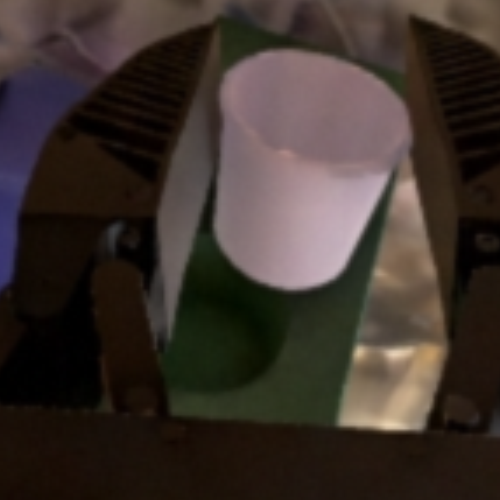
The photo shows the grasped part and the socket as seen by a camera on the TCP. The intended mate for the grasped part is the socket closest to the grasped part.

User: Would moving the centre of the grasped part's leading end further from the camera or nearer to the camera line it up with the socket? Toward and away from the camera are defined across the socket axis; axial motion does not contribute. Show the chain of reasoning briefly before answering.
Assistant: Leading end at [280, 241], socket at [201, 307]
Gap along the axis ≈ 4.0 mm
Pushed straight in, it lands at [277, 252]
Its miss has a component of 72.8 px further from the camera
Scale that way ≈ 3.95 px/mm
Offset = 72.8 / 3.95 = 18.4 mm
Answer: nearer

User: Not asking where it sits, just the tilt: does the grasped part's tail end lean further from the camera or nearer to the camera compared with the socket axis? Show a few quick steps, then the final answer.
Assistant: If it were straight, the grasped part would be seen about 38° from end-on
It's seen about 48° from end-on
Its tail end leans 48 - 38 = 10° further from the camera, so its leading end points nearer to the camera
Answer: further

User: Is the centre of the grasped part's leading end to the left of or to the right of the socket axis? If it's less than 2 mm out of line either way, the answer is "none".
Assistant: right
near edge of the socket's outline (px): [179, 390]
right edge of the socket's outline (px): [288, 331]
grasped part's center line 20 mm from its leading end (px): [299, 171]
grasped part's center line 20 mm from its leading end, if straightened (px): [295, 182]
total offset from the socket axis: 22.7 mm
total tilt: 10°
